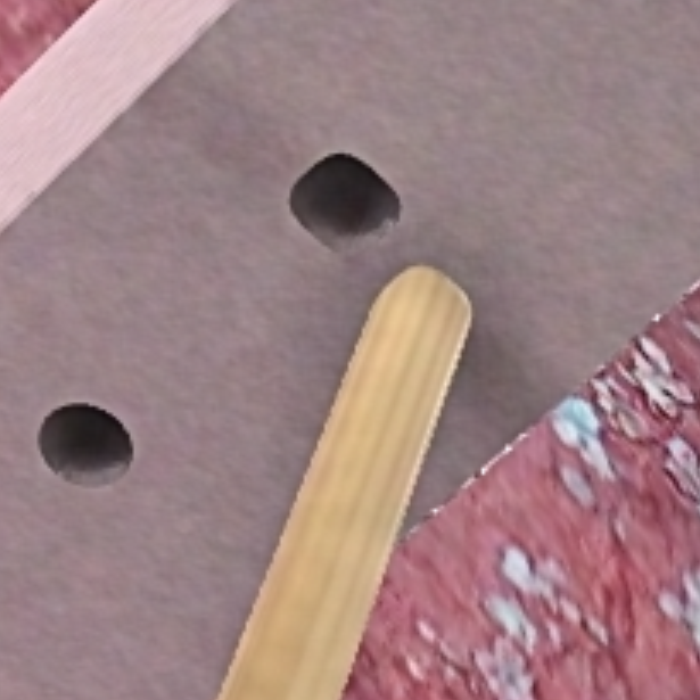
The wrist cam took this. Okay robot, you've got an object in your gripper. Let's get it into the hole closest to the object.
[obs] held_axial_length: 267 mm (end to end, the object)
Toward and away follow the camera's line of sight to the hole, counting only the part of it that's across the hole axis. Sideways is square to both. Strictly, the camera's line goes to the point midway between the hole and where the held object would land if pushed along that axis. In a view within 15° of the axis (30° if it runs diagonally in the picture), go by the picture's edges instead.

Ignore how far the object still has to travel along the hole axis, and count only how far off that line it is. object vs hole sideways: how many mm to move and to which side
8.6 mm, left
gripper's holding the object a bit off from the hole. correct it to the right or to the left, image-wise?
to the left
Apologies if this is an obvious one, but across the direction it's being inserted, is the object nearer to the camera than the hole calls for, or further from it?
further
